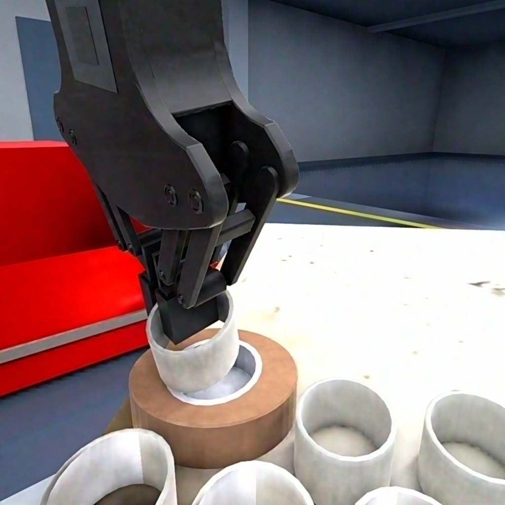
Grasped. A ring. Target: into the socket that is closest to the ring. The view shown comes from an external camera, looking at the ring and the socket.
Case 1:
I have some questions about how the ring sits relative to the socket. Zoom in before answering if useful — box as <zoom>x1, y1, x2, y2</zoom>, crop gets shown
<zoom>60, 230, 240, 410</zoom>
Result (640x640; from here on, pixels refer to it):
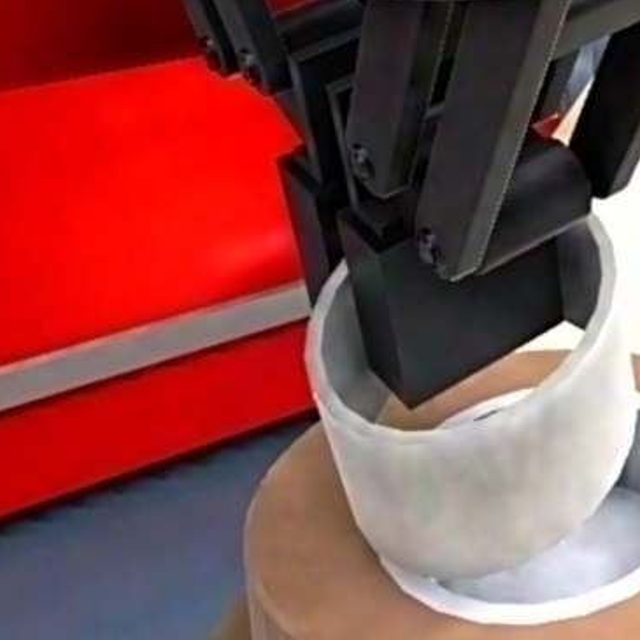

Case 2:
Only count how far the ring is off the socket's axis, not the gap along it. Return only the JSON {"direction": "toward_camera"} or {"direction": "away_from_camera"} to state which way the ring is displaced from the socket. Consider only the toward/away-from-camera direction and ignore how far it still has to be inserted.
{"direction": "away_from_camera"}

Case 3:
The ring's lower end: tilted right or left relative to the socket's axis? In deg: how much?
right, 7°

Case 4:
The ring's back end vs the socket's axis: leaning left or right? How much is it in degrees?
left, 7°

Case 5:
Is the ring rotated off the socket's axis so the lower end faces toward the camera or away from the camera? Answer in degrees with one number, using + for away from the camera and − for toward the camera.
16

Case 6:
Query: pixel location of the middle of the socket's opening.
(549, 487)

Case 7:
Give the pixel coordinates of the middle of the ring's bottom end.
(495, 431)

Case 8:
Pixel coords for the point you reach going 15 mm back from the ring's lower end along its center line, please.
(469, 319)

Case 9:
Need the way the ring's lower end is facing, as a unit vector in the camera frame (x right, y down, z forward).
[0.08, 0.82, 0.56]

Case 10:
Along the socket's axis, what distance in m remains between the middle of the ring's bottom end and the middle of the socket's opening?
0.0051 m

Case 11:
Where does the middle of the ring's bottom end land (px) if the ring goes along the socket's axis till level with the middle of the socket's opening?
(497, 476)

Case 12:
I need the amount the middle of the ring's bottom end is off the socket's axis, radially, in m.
0.0057 m
